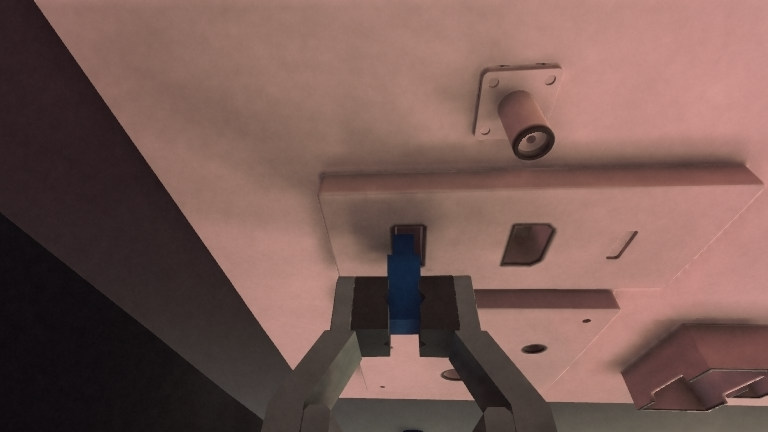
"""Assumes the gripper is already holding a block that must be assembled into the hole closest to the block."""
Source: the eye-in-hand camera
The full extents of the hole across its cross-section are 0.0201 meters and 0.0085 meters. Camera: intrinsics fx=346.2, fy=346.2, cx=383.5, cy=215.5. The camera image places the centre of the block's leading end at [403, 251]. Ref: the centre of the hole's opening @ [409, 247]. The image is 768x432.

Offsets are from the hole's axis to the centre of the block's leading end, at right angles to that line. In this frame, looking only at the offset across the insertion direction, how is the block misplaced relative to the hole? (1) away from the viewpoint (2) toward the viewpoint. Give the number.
1
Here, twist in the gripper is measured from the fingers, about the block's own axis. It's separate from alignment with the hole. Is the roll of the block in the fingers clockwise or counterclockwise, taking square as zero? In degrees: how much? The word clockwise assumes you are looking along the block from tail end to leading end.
counterclockwise, 1°
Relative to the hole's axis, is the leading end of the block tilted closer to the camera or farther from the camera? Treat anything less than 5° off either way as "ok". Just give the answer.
ok
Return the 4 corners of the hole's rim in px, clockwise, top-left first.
[394, 227], [423, 226], [421, 265], [396, 265]
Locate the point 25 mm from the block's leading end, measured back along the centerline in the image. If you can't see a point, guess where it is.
[405, 324]
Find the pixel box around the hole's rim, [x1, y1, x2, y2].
[394, 226, 423, 265]
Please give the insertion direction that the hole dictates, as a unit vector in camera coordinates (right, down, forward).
[0.03, -0.73, 0.68]
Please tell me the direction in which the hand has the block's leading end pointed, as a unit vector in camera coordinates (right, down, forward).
[0.02, -0.74, 0.67]
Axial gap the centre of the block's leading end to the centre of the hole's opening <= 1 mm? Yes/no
yes
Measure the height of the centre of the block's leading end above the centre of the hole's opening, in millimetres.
0.2 mm
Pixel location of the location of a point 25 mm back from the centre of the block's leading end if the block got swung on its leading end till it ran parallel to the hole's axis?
[404, 324]
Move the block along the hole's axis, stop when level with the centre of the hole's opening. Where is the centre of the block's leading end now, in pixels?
[403, 250]
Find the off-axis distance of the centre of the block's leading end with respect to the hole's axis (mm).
2.5 mm
